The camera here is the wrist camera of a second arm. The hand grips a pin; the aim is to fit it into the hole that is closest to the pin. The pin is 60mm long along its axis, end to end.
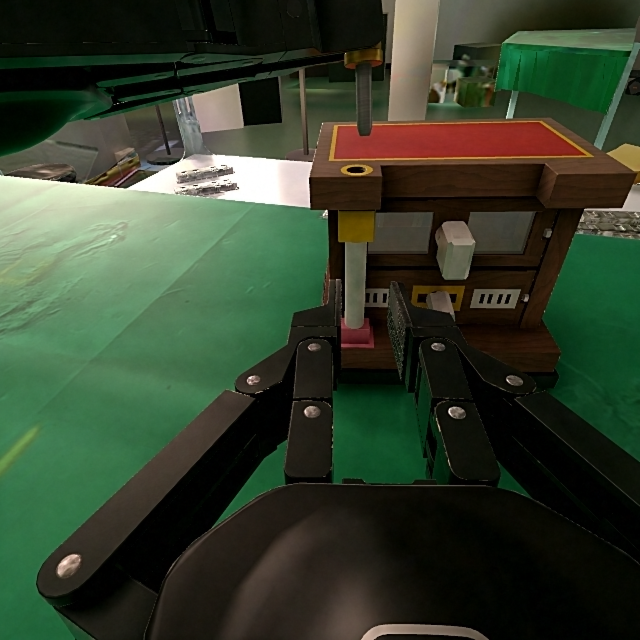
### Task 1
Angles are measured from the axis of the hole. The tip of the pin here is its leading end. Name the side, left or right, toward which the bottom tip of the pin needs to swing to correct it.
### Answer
left

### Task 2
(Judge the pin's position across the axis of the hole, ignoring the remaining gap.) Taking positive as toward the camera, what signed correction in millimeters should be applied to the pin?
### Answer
+1.8 mm

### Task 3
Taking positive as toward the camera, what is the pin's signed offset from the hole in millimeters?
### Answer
-1.8 mm

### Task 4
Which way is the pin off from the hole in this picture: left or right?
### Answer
right

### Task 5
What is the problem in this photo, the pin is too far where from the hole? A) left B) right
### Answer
B

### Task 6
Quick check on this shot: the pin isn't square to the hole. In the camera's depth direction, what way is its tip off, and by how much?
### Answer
Toward the camera, 16°

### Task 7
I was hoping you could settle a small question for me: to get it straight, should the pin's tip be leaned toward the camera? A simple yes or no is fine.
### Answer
No
